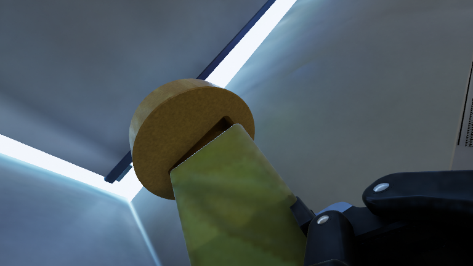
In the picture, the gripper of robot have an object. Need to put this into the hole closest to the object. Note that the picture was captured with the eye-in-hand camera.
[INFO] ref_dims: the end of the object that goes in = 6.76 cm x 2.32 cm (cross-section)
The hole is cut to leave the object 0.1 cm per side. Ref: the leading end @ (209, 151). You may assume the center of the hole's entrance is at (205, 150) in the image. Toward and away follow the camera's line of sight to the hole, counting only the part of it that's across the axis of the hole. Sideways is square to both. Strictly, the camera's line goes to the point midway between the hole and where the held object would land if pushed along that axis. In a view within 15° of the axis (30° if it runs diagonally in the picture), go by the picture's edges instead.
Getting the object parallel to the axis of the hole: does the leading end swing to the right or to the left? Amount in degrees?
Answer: Left, 11 degrees

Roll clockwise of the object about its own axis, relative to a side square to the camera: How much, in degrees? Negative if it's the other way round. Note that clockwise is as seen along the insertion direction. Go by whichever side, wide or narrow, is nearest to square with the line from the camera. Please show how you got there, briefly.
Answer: Across its leading end, its midline runs from (177, 174) to (241, 128)
Square to the camera, that would run from (171, 170) to (244, 134)
So it's rolled about 17° anticlockwise
=> -17

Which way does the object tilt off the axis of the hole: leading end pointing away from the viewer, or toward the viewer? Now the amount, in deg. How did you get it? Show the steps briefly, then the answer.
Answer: If it were straight, the object would be seen about 40° from end-on
It's seen about 51° from end-on
Its tail end leans 51 - 40 = 11° away from the viewer, so its leading end points toward the viewer
=> Toward, 11 degrees

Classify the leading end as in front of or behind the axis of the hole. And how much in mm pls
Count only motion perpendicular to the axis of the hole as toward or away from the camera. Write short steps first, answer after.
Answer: Leading end at (209, 151), hole at (205, 150)
Gap along the axis ≈ 10.2 mm
Pushed straight in, it lands at (204, 145)
Its miss has a component of 4.2 px toward the viewer
Scale that way ≈ 0.9 px/mm
Offset = 4.2 / 0.9 = 4.7 mm
=> In front, 4.7 mm
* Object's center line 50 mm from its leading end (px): (236, 208)
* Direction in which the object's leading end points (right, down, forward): [-0.44, -0.63, 0.64]
